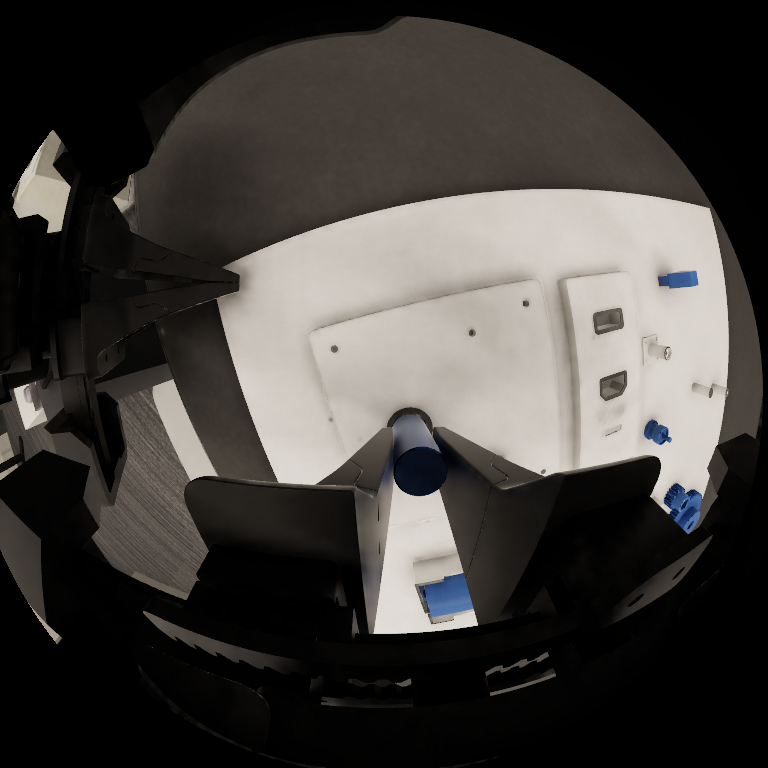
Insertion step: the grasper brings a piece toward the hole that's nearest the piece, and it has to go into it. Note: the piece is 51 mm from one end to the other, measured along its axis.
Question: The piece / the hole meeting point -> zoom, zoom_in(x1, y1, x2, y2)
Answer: zoom_in(300, 380, 470, 550)
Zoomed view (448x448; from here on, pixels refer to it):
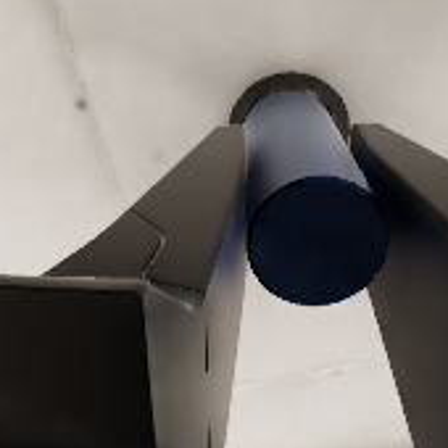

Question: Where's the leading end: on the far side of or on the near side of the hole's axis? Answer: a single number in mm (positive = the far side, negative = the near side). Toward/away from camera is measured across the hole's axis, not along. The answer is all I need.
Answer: 0

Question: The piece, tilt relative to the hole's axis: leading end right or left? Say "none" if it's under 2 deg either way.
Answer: left

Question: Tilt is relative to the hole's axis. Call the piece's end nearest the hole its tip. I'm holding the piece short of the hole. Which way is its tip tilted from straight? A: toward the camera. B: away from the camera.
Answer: B
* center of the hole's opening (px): (289, 130)
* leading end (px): (288, 135)
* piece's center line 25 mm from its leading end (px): (301, 179)
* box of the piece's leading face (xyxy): [242, 90, 333, 178]
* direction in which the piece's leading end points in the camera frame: [0.01, -0.09, 1.00]
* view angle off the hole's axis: 23 deg
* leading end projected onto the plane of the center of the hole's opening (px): (287, 130)
